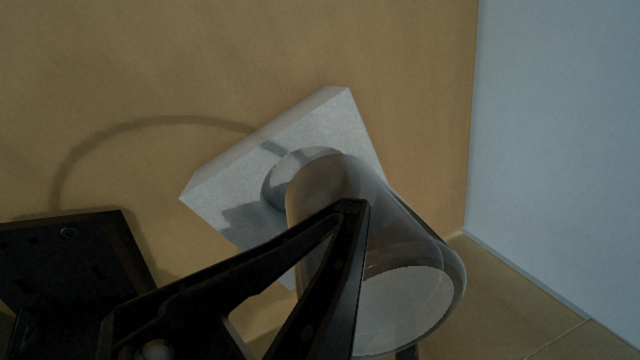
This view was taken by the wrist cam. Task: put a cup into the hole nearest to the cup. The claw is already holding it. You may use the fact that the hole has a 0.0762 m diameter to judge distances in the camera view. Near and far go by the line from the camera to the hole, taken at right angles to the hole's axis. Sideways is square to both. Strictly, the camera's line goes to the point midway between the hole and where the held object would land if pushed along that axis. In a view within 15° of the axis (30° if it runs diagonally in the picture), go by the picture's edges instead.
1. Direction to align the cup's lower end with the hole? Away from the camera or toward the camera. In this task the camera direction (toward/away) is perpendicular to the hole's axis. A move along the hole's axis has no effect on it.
Toward
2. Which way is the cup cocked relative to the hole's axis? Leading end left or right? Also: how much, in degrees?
Right, 5°
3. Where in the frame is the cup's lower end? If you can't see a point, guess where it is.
(333, 199)
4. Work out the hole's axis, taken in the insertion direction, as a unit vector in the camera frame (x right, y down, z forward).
[-0.29, -0.41, 0.86]
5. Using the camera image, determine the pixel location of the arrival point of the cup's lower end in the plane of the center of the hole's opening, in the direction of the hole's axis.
(331, 197)
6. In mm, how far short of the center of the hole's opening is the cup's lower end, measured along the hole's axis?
4.3 mm
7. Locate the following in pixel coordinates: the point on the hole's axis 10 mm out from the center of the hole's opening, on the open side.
(317, 203)
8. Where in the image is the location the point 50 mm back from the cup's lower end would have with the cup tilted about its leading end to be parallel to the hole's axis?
(366, 246)
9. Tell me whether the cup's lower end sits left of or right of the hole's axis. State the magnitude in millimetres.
Right, 11.3 mm
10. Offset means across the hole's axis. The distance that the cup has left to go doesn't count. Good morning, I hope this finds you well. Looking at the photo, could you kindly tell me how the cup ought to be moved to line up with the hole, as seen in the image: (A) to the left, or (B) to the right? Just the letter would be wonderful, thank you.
A
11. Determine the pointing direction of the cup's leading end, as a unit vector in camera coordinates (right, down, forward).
[-0.19, -0.43, 0.88]
